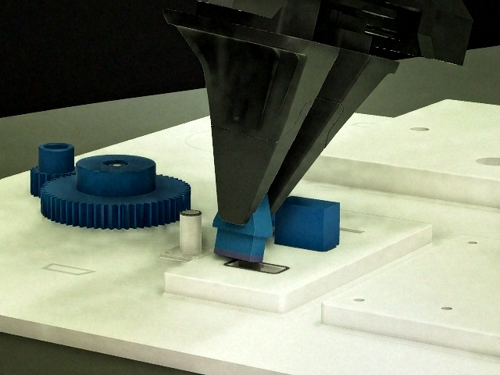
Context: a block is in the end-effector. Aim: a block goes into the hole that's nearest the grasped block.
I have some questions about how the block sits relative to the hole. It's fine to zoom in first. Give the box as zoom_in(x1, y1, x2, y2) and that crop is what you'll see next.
zoom_in(180, 180, 330, 330)
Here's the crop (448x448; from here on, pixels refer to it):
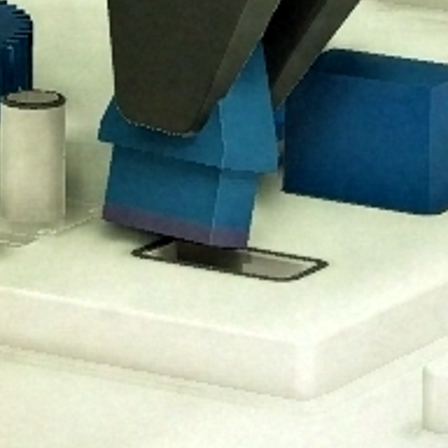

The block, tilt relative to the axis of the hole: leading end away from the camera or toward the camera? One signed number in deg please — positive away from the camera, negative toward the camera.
-12

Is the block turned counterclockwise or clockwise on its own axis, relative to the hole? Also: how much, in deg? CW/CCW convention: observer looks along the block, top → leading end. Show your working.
Across its leading end, its midline runs from [119, 222] to [229, 247]
Matched to the hole, that would run from [109, 221] to [238, 247]
So it's rolled about 12° clockwise
Final answer: Clockwise, 12 deg

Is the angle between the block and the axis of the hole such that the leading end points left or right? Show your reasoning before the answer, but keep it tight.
Leading end at [173, 234]
10 mm back along its center line: [187, 153]
If it were straight, that would be at [174, 154]
The difference has a component of 12.4 px right
At about 8.25 px/mm, that's 12.4 / 8.25 = 1.5 mm
Its top leans asin(1.5 / 10) = 9° that way, so its leading end points left
Final answer: Left

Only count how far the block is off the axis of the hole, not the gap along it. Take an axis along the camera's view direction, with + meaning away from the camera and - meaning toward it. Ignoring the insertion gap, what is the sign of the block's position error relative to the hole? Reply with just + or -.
+
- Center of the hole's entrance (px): [229, 258]
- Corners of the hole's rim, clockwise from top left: [144, 253], [177, 239], [315, 263], [283, 277]
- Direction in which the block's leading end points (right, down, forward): [-0.16, 0.99, 0.03]
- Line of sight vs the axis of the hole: 74 deg
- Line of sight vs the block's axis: 86 deg
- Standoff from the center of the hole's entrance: 1.6 mm
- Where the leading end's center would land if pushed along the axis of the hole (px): [173, 247]
